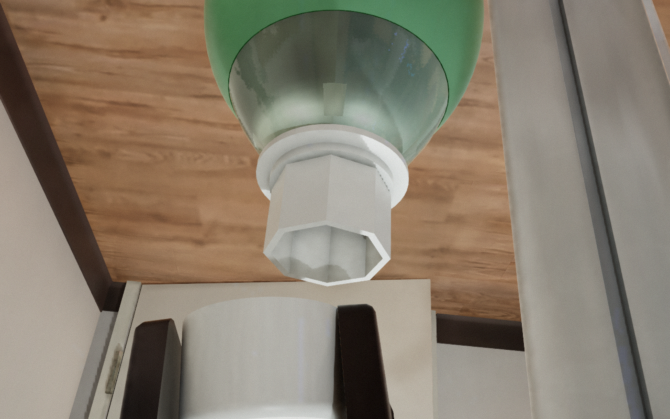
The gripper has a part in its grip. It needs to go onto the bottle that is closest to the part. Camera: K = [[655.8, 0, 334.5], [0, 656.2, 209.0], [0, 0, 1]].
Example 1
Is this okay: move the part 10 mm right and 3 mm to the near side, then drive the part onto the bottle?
Not yet. Tilt the part's tail end 8° left and 8° to the near side, pivoting on its leading end. Then make that move, and slide it straight on.
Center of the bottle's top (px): [327, 256]
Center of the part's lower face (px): [265, 324]
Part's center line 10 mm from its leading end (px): [266, 378]
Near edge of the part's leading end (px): [267, 296]
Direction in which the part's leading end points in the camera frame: [-0.06, -0.89, 0.45]
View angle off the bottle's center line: 59°
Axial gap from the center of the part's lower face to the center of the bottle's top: 14 mm
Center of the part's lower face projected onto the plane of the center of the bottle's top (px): [274, 258]
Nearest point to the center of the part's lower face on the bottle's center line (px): [321, 322]
